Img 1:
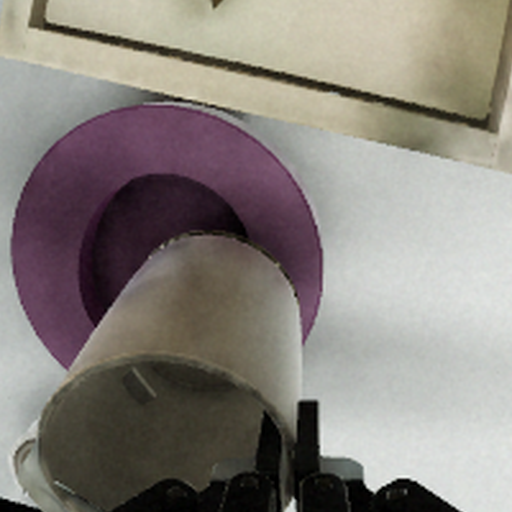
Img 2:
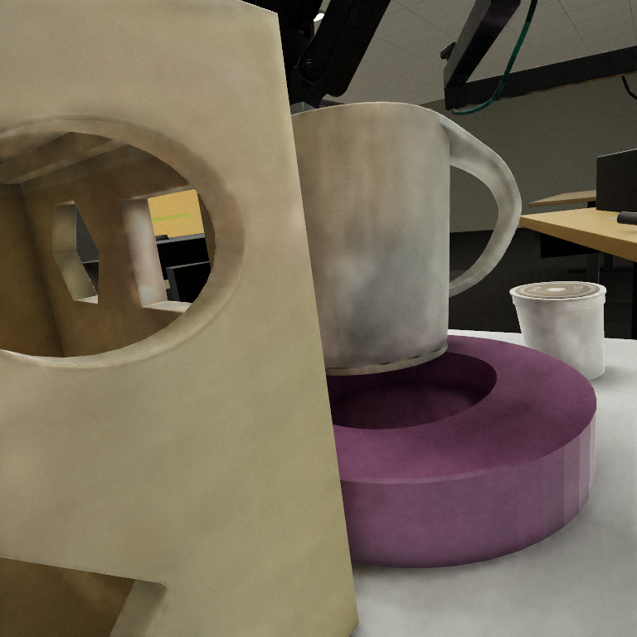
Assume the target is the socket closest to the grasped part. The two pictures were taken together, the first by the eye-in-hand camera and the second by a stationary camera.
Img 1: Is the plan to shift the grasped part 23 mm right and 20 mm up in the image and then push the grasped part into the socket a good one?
No. That move goes the wrong way. Swing the grasped part's rear end 5° up in the image, pivoting on its leading end. Shift the grasped part 23 mm left and 20 mm up in the image. Then guide it straight in.
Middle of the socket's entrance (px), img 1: (158, 269)
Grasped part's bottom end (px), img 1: (207, 318)
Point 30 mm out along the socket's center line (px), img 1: (140, 290)
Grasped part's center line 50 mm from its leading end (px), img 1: (186, 377)
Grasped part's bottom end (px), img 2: (366, 352)
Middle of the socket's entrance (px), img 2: (398, 382)
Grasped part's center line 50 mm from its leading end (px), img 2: (359, 248)
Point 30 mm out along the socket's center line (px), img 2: (392, 314)
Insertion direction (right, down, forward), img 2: [0.12, 0.97, 0.23]
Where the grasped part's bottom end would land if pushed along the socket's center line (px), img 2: (367, 363)
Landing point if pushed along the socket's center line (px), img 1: (209, 314)
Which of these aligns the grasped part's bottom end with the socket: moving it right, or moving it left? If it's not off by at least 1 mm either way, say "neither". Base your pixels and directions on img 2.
Right
